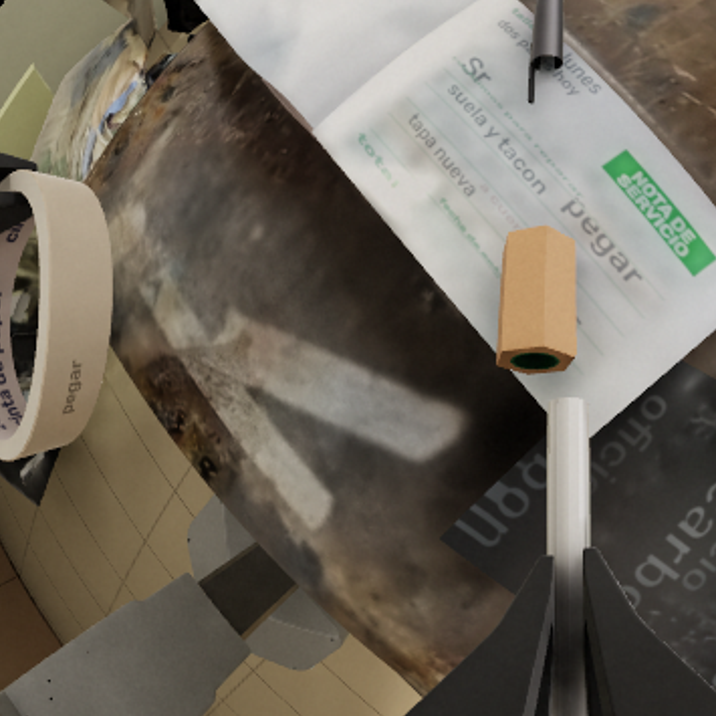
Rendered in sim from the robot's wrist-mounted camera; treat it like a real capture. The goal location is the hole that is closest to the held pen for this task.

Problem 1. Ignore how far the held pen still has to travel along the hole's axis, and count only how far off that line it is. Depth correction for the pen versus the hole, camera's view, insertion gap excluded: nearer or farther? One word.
farther
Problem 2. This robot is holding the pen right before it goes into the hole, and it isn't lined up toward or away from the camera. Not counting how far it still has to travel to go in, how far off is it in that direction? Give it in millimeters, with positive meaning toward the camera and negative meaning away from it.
+2 mm
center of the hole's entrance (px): [535, 361]
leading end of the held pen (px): [568, 403]
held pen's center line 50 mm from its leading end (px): [569, 610]
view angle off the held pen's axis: 74 deg
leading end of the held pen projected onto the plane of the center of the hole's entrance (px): [568, 358]
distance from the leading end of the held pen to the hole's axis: 9 mm
